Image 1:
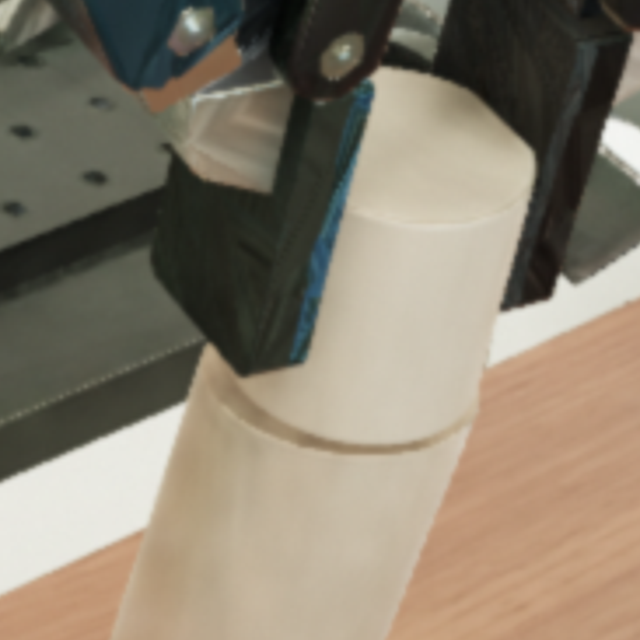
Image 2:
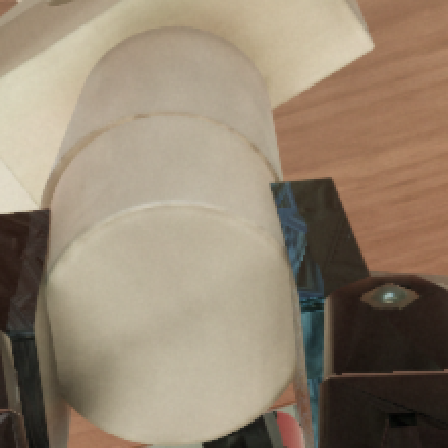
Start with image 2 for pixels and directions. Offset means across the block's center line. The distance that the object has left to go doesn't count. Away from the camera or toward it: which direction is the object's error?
Toward the camera.
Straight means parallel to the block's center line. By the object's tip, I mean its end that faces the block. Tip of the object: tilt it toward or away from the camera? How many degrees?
Toward, 6.0°
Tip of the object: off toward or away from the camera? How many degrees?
Away, 6.0°
